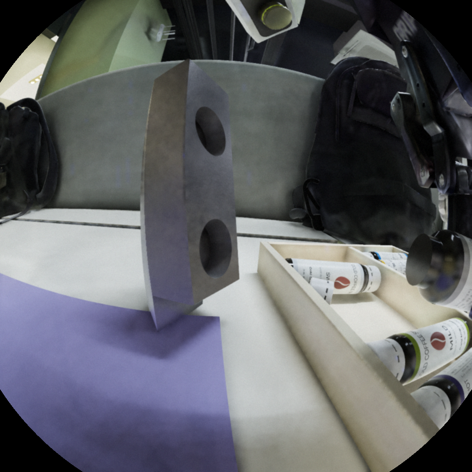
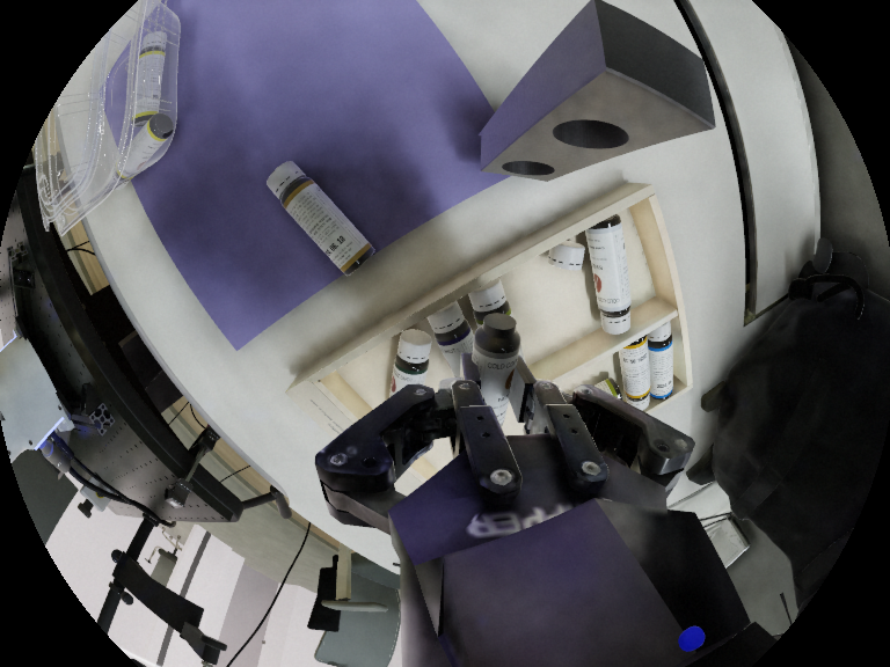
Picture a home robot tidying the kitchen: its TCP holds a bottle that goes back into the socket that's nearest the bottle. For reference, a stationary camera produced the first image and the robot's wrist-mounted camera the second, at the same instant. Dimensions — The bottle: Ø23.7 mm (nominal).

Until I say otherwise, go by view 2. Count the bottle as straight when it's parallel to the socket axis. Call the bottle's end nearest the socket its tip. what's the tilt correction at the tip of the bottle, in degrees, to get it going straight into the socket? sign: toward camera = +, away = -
-16°

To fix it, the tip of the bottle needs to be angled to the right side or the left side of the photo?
It needs to be angled to the left side.

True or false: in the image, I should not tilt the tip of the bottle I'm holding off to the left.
False

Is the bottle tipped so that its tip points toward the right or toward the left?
Its tip points toward the right.

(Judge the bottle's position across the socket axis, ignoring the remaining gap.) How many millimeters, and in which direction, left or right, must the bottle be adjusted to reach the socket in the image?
9 mm, right

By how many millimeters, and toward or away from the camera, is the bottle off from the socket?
1 mm away from the camera.
